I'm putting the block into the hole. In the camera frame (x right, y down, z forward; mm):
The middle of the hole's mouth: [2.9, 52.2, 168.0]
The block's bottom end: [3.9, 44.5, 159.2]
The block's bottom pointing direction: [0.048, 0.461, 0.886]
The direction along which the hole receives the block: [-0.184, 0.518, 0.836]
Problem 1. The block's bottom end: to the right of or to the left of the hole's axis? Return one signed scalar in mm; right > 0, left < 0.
-1.1
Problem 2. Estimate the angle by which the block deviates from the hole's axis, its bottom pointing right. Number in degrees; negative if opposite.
13.3
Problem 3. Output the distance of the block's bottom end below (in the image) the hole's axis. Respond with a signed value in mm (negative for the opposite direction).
-1.9
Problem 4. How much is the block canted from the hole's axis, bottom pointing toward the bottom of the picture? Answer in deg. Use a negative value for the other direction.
-4.3
